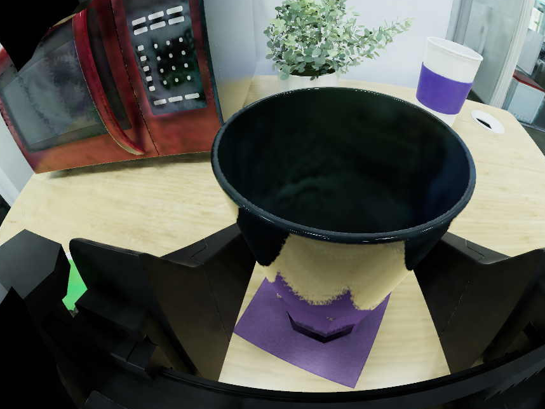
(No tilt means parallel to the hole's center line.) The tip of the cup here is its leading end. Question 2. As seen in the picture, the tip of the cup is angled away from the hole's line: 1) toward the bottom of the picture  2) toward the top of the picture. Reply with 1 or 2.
1
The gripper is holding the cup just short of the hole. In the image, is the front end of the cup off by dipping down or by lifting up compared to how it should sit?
down
